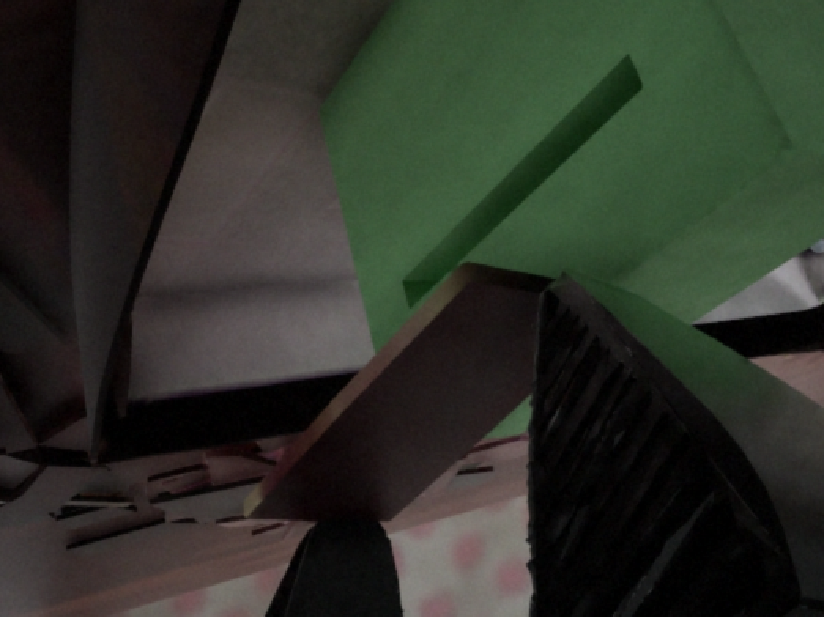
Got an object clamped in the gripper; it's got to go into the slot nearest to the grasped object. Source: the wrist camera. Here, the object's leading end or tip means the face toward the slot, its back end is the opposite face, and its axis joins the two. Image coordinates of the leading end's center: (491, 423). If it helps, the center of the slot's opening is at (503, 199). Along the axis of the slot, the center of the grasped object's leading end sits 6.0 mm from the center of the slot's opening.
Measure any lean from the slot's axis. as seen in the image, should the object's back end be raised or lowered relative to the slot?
it should be lowered.
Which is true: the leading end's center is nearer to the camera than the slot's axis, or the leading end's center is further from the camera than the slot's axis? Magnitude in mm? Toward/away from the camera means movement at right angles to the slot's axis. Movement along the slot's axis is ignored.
Nearer, 4.1 mm
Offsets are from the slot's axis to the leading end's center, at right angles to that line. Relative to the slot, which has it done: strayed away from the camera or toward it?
toward
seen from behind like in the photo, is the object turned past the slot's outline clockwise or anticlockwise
anticlockwise
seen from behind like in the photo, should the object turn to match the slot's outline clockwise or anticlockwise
clockwise
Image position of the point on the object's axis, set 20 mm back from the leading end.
(363, 411)
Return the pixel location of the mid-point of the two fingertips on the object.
(451, 384)
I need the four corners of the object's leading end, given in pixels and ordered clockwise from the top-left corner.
(387, 506), (621, 296), (628, 313), (390, 521)
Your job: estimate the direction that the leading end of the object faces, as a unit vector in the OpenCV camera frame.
[0.83, 0.21, 0.52]
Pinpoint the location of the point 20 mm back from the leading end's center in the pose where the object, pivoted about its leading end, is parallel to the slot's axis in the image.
(362, 435)
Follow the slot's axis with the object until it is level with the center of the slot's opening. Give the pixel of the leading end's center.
(526, 419)
